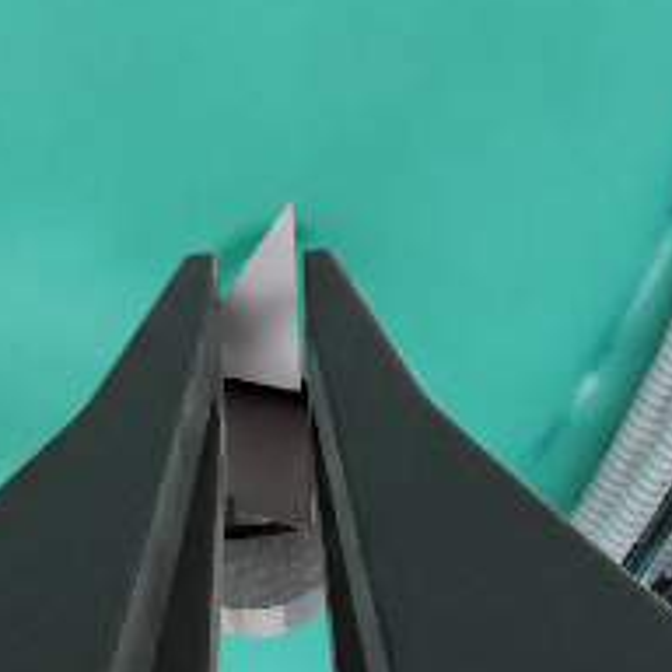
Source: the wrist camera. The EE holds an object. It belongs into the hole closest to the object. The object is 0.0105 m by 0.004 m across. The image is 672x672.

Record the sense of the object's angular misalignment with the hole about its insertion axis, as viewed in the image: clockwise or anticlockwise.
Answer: clockwise
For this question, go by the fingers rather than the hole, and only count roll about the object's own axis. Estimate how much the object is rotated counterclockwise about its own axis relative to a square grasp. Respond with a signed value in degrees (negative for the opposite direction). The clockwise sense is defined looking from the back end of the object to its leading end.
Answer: -17
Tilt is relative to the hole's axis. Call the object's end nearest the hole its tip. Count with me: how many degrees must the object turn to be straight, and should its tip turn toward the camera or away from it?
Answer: 5 degrees, away from the camera.
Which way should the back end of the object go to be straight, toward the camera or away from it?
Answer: Toward the camera, by 5°.
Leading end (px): (277, 511)
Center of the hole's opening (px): (249, 514)
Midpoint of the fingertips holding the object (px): (261, 293)
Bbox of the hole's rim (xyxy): [197, 485, 302, 543]
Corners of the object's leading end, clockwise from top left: (244, 490), (319, 507), (312, 532), (235, 515)
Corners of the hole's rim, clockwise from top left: (197, 498), (295, 485), (302, 530), (202, 543)
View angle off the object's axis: 25°
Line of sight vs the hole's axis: 20°
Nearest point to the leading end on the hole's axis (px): (249, 512)
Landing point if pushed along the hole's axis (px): (277, 513)
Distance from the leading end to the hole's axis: 3.7 mm
